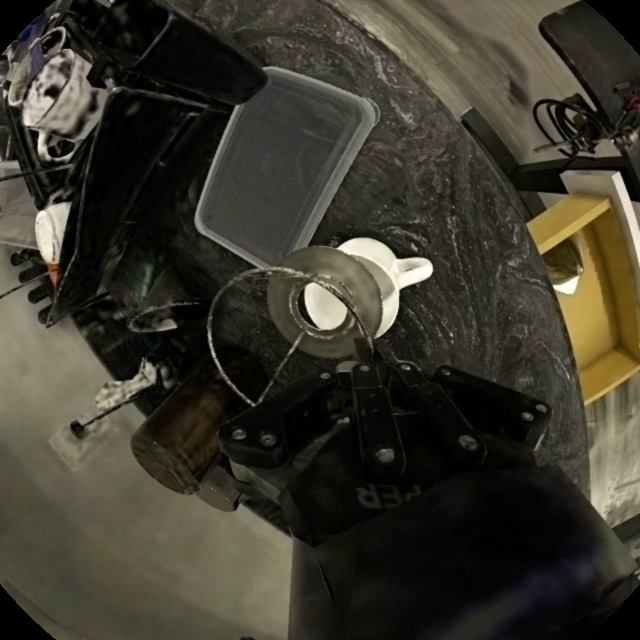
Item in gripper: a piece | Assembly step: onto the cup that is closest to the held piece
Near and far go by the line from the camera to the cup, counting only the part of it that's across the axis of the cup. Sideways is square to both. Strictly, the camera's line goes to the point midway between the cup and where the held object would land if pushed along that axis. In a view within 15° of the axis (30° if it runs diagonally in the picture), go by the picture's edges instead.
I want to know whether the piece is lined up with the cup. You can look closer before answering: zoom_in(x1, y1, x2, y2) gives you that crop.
zoom_in(230, 180, 460, 410)
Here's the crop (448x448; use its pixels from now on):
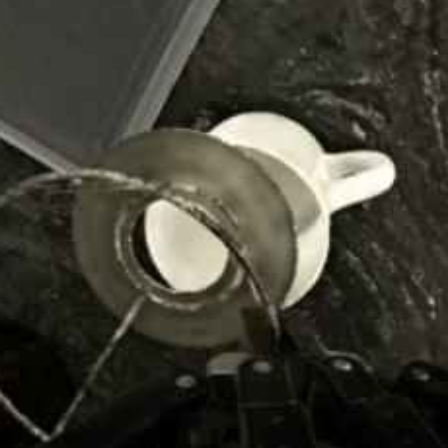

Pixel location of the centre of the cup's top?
(233, 235)

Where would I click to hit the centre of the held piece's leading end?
(179, 245)

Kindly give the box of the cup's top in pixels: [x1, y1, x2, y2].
[143, 141, 328, 317]

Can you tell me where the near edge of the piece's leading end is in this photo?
(236, 146)

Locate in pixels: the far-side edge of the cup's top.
(190, 303)

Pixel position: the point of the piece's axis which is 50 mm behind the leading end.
(136, 302)

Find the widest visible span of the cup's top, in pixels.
189 px

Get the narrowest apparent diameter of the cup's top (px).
171 px

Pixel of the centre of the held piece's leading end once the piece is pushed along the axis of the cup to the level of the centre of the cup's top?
(181, 242)

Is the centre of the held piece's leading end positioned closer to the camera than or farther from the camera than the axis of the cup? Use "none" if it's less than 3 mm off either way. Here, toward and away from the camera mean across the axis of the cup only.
farther

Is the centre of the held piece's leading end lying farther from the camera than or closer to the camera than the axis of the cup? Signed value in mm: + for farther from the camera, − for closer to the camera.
15.3

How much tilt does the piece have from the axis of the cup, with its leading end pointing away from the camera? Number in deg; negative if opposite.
0.1
